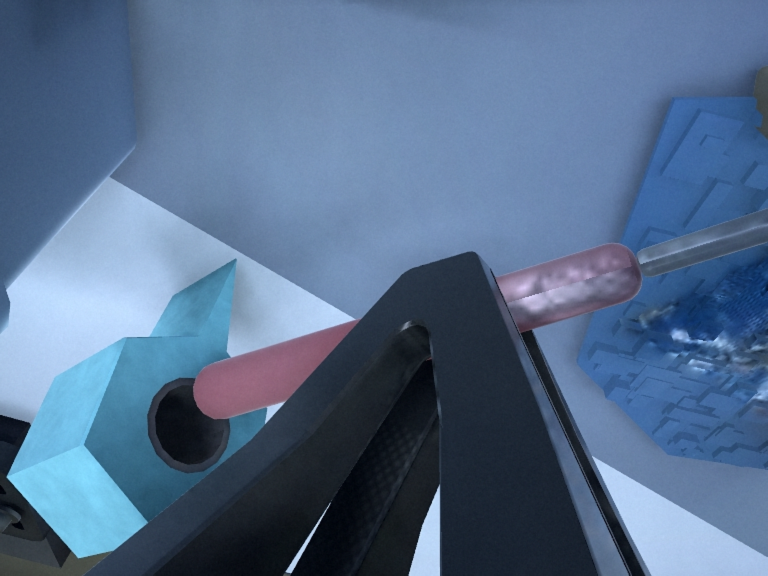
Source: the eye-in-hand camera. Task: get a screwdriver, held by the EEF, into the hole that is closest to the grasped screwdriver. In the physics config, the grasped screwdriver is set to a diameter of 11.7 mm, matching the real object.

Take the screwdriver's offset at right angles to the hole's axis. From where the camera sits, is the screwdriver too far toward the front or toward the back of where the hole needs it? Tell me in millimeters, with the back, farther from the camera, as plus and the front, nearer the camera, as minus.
+5.8 mm
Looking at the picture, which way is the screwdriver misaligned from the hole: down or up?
Up
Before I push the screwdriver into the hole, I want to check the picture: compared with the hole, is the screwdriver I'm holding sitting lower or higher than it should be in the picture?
higher
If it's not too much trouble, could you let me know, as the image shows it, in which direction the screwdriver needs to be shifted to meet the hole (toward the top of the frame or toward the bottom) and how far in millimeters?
Toward the bottom of the frame, 4.3 mm
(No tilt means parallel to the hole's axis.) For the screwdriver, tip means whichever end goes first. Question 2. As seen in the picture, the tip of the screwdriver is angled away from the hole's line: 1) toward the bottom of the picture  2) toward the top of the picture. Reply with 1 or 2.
2
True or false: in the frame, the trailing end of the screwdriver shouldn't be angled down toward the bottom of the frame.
True
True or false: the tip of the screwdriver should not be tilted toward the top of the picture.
True
